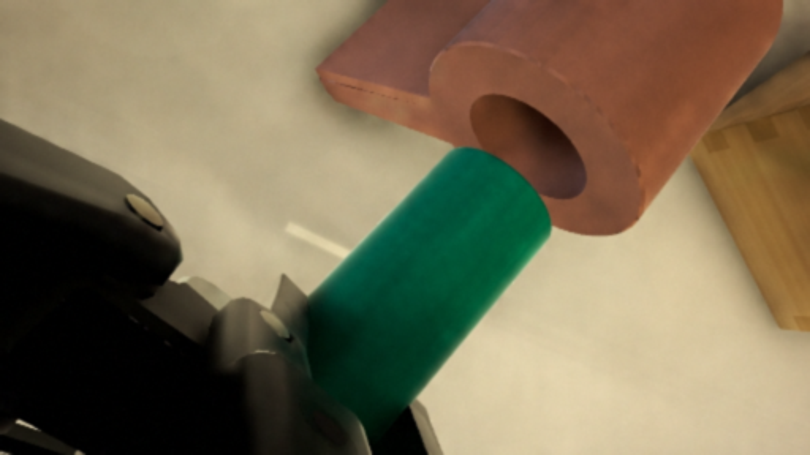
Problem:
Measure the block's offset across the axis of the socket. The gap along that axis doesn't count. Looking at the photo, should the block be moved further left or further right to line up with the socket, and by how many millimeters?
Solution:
Further left, 2 mm
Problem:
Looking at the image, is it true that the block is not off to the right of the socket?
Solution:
No
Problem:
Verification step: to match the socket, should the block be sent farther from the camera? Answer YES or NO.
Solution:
YES
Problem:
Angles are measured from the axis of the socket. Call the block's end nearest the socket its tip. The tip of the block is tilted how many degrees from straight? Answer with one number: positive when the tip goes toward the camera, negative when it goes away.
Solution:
-3°
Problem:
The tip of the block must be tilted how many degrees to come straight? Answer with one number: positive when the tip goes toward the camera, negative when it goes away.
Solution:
+3°
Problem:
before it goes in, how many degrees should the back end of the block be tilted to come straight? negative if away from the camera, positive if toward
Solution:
-3°
